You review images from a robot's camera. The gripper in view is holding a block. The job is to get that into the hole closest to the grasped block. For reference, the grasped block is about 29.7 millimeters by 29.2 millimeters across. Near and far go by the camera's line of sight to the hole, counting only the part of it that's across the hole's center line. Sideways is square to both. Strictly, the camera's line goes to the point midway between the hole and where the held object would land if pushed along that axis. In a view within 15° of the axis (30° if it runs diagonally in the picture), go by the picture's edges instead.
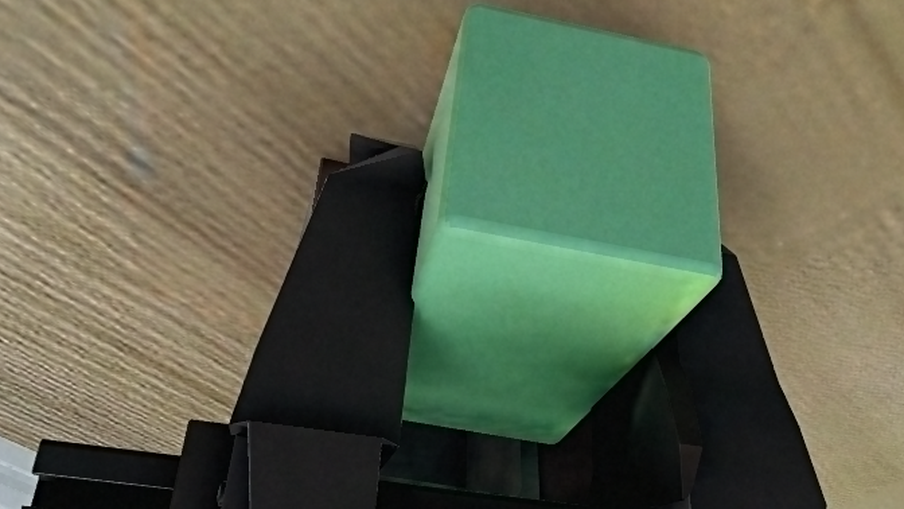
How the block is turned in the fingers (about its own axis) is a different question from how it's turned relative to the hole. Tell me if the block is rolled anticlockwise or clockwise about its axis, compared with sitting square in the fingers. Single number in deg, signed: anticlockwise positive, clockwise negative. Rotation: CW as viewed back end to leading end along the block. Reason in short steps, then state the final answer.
Across its leading end, its midline runs from [383, 326] to [561, 356]
Square in the fingers, that would run from [383, 328] to [561, 354]
So it's rolled about 1° clockwise
So: -1
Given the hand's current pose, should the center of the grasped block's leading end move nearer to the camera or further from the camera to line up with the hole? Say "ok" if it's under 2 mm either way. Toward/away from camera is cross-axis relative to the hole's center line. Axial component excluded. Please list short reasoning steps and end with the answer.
Leading end at [473, 341], hole at [427, 389]
Gap along the axis ≈ 4.9 mm
Pushed straight in, it lands at [464, 358]
Its miss has a component of 45.0 px further from the camera
Scale that way ≈ 5.18 px/mm
Offset = 45.0 / 5.18 = 8.7 mm
So: Nearer
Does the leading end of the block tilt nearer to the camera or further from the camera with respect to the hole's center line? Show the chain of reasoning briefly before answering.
Leading end at [473, 341]
50 mm back along its center line: [569, 170]
If it were straight, that would be at [601, 110]
The difference has a component of 59.6 px nearer to the camera
At about 5.28 px/mm, that's 59.6 / 5.28 = 11.3 mm
Its back end leans asin(11.3 / 50) = 13° that way, so its leading end points further from the camera
So: Further
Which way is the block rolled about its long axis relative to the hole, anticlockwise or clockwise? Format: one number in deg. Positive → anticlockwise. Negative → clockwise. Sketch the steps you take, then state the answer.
Across its leading end, its midline runs from [383, 326] to [561, 356]
Matched to the hole, that would run from [382, 328] to [561, 354]
So it's rolled about 2° clockwise
So: -2
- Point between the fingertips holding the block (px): [523, 204]
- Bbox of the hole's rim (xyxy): [319, 292, 521, 496]
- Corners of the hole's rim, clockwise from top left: [342, 292], [516, 327], [521, 496], [319, 465]
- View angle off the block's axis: 25°
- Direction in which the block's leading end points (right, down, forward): [-0.21, 0.49, 0.84]
